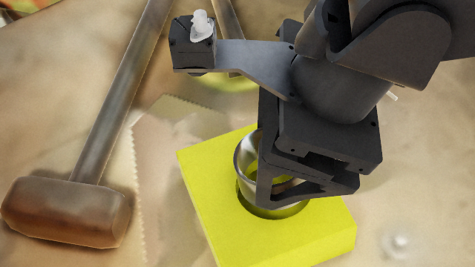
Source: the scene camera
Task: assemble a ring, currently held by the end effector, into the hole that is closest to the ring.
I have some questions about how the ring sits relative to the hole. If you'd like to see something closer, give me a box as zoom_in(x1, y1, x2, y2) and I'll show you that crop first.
zoom_in(190, 90, 360, 260)
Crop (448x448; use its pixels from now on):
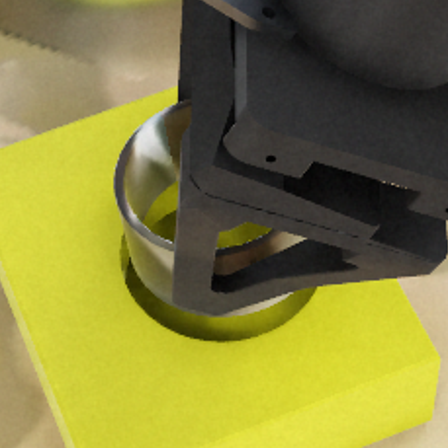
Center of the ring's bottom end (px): [226, 234]
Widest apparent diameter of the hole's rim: 205 px
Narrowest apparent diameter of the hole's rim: 175 px
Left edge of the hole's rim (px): [119, 256]
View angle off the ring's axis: 35.7°
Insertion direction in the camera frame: [0.08, 0.58, 0.81]
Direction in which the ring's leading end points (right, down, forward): [0.15, 0.63, 0.76]
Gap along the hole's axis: 4 mm
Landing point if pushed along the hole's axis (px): [226, 242]

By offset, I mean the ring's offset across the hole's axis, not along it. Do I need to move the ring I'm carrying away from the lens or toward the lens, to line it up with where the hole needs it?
I need to move it toward the lens.

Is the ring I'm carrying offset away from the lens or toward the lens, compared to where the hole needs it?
It's offset away from the lens.

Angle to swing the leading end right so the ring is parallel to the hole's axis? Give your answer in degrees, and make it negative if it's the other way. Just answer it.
-4.1

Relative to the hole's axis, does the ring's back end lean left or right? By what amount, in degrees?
Left, 4.1°

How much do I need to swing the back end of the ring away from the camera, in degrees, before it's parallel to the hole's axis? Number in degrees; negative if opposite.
-4.1

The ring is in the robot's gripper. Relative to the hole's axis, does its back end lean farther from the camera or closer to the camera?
Farther
